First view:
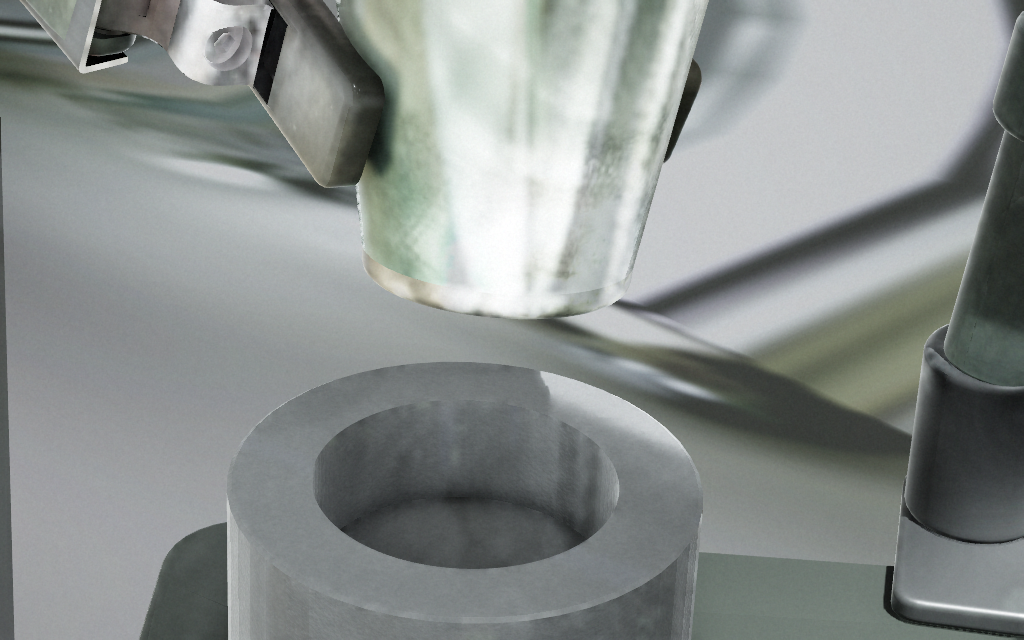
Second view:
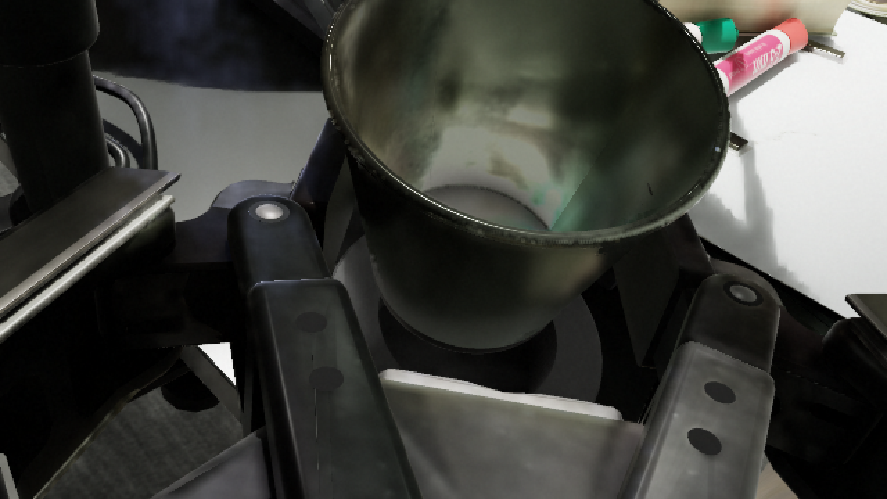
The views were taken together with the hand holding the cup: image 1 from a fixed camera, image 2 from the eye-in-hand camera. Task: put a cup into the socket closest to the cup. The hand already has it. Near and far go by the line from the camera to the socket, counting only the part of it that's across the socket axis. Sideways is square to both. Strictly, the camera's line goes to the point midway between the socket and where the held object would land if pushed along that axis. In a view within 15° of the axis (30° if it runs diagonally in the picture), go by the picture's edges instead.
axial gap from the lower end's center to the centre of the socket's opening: 33.3 mm

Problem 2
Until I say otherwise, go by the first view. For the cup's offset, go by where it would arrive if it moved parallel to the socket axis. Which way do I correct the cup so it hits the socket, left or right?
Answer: left

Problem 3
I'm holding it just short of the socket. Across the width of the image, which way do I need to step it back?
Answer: To the left.
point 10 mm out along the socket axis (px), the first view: (467, 432)
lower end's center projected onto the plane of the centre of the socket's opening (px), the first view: (488, 439)
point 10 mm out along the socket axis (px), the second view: (481, 301)

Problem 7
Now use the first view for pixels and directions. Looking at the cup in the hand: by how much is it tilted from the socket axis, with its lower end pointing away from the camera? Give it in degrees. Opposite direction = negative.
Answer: -11

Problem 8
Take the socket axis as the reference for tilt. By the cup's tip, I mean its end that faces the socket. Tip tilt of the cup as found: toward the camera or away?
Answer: As found, the tip is tilted 11° toward the camera.

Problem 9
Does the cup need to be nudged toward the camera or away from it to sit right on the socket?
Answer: Toward it
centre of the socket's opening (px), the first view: (465, 480)
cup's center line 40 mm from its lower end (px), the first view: (515, 55)
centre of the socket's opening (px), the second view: (470, 321)
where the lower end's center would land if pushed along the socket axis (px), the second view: (431, 340)
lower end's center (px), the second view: (468, 267)
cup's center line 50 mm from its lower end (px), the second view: (512, 125)
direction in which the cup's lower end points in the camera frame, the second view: [-0.13, 0.55, 0.83]
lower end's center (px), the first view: (495, 278)
